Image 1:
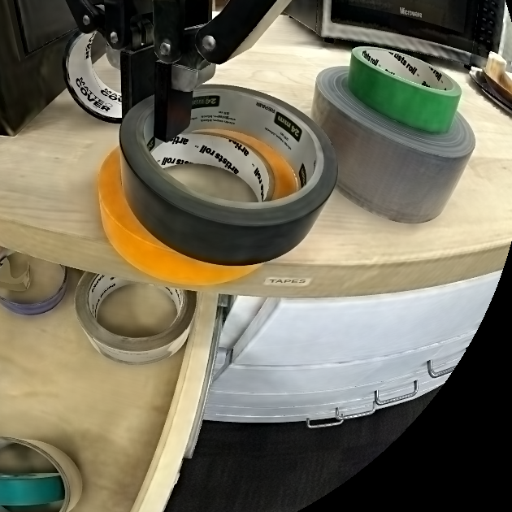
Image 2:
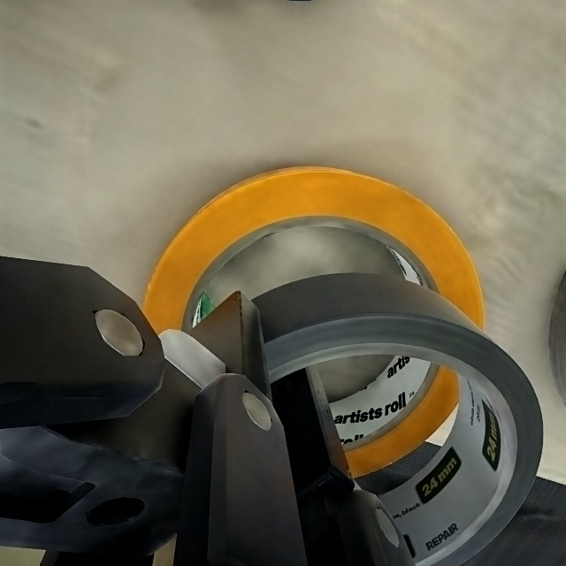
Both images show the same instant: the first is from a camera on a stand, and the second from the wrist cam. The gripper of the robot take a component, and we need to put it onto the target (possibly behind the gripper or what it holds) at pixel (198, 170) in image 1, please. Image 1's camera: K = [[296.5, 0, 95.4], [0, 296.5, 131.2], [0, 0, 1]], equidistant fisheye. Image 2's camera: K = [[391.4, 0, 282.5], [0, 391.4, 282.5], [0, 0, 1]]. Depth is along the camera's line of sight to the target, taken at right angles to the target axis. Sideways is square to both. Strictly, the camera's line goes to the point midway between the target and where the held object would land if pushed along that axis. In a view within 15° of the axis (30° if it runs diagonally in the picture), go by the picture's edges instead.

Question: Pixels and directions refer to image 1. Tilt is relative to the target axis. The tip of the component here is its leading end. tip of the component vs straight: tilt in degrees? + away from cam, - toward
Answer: +3.0°
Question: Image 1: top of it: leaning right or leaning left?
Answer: right
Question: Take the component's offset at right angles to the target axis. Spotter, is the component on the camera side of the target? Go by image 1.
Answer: Yes
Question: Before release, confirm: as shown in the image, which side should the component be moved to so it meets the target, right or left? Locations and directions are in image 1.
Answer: Left
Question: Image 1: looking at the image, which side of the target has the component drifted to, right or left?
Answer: right
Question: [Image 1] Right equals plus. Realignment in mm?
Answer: -12.5 mm
